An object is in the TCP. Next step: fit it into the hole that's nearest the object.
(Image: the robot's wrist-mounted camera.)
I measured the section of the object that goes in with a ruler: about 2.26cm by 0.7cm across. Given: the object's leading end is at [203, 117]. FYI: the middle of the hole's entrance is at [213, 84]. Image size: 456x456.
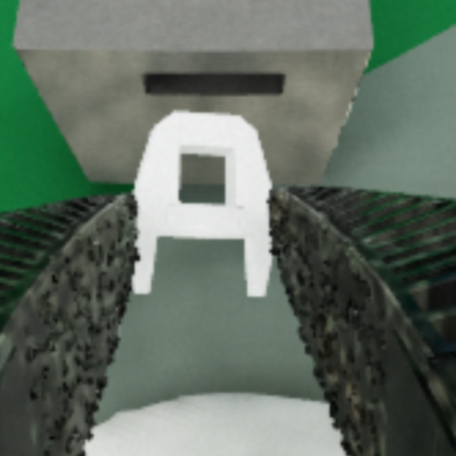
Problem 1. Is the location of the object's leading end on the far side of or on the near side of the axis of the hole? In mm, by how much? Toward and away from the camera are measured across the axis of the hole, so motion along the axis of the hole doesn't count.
3.8 mm to the near side

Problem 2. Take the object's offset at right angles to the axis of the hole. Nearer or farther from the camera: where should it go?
farther

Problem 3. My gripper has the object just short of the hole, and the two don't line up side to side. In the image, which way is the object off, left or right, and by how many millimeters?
Left, 1.6 mm

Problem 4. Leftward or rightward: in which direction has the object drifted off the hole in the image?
Leftward

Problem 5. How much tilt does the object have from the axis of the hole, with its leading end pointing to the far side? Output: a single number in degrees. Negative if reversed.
-7

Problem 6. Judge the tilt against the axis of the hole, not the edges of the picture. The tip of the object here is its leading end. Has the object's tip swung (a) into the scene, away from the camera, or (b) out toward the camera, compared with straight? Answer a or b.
b

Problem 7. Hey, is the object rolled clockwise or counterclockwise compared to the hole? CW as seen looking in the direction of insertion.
clockwise

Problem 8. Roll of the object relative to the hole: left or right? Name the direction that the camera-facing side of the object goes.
right

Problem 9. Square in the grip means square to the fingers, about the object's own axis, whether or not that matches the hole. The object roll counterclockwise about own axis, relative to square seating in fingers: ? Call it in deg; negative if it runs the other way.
-14

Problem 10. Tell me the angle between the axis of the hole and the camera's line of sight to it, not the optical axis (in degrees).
66

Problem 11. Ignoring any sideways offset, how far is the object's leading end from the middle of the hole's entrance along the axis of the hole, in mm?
7.8 mm

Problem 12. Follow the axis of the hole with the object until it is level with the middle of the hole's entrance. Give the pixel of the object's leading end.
[204, 75]
